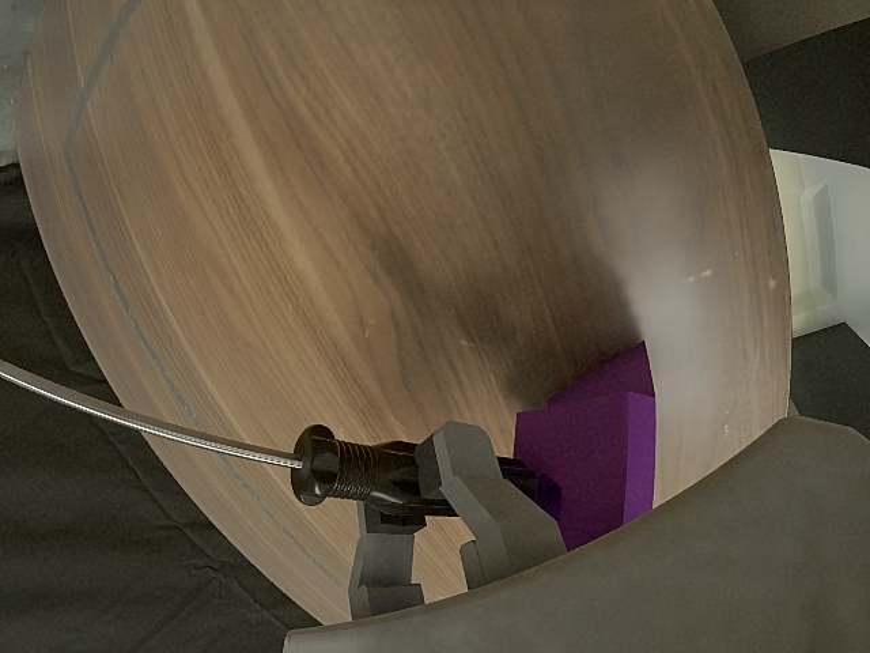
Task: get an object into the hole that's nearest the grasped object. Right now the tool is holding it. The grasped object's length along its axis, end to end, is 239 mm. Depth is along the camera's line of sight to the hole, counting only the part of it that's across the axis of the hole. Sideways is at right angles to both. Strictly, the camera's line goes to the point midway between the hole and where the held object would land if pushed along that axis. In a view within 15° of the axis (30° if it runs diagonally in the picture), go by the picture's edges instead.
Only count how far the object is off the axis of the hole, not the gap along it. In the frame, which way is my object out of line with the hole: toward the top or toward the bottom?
top
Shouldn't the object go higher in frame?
No
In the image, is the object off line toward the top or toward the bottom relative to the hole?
Toward the top
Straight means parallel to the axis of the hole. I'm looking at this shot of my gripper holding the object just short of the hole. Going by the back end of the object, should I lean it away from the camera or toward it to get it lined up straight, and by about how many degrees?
Away from the camera, 13°
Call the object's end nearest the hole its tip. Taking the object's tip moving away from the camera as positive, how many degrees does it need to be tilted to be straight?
-13°
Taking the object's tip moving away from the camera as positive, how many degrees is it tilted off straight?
13°
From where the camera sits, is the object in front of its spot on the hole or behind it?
behind
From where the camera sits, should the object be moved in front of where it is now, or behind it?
in front
